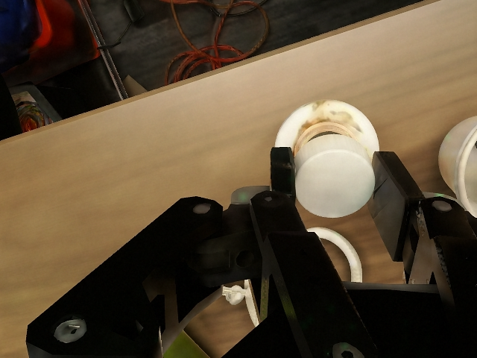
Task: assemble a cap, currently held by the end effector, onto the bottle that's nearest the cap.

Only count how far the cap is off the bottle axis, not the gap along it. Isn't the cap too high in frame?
No
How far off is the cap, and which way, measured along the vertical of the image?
3.0 mm toward the bottom
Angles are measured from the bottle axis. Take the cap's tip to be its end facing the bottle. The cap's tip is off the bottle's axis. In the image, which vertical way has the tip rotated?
Up
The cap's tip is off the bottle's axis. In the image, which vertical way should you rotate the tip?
Down
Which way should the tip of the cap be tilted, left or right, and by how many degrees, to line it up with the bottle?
Right, 5 degrees
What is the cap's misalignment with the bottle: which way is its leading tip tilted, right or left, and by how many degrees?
Left, 5 degrees
